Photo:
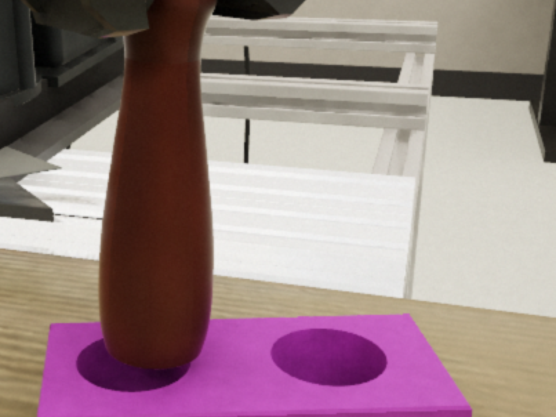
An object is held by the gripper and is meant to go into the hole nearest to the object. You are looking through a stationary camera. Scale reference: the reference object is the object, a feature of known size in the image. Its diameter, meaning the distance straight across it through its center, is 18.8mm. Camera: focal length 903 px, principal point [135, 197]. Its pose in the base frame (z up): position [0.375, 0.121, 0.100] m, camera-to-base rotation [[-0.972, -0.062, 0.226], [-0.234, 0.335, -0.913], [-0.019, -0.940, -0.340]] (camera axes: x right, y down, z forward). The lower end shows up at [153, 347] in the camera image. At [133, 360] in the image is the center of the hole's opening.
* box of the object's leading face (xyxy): [104, 325, 203, 372]
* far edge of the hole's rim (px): [133, 333]
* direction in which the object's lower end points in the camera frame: [-0.02, 0.95, 0.30]
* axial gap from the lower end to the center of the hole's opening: 2.6 mm
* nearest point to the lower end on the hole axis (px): [133, 347]
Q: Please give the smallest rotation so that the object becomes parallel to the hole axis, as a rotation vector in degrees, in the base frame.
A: [-3, 2, 0]
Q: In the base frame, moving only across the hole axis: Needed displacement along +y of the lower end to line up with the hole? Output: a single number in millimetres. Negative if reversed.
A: +0.5
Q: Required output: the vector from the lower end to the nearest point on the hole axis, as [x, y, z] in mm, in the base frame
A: [3.4, 0.5, 0.0]
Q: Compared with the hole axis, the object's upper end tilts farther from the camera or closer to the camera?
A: farther
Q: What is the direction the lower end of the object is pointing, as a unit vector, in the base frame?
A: [0.03, 0.05, -1.00]
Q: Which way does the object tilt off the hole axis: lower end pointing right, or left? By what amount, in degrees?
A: 2° left
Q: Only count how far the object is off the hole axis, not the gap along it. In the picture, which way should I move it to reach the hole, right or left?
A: left
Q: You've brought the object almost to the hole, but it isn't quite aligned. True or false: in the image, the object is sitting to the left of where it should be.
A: False
